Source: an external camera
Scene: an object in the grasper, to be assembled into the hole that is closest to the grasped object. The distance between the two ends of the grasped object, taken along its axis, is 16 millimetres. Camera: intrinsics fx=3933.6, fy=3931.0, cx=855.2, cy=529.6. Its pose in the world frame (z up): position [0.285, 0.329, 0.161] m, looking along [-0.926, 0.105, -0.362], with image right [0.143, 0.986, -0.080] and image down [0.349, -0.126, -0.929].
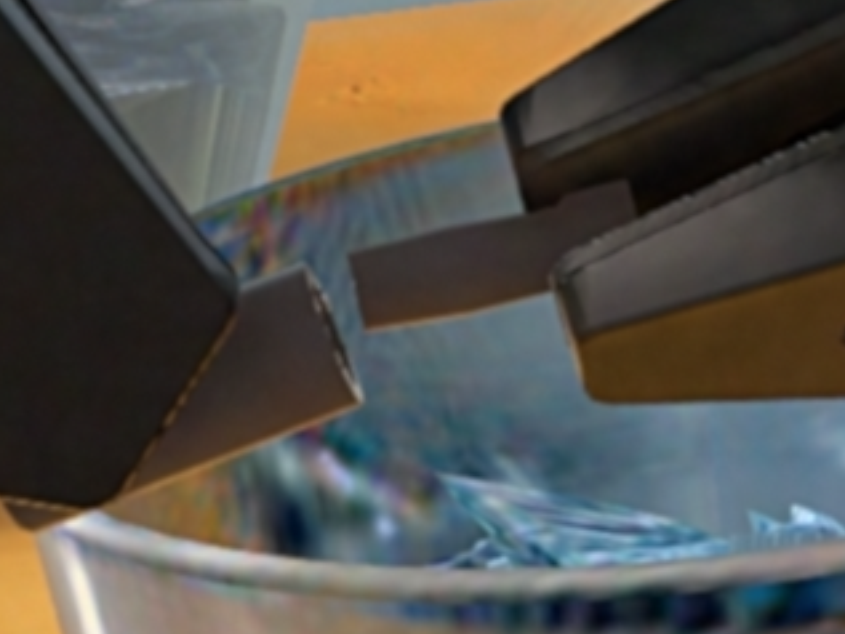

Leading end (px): (355, 292)
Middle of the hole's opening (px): (332, 333)
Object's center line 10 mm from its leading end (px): (530, 254)
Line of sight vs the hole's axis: 85°
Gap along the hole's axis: 2 mm
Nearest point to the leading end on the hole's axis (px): (365, 320)
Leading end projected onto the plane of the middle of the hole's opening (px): (322, 304)
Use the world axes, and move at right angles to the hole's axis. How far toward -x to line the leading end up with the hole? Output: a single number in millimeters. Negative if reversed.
-1
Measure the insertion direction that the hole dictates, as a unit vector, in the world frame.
[0.00, -0.97, -0.25]
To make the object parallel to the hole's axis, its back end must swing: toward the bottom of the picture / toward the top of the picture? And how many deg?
9° up
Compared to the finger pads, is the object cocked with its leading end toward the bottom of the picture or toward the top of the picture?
Up
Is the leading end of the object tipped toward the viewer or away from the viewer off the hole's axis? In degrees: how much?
5° toward
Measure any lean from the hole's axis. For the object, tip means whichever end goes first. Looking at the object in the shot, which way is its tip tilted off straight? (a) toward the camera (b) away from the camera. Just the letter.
a
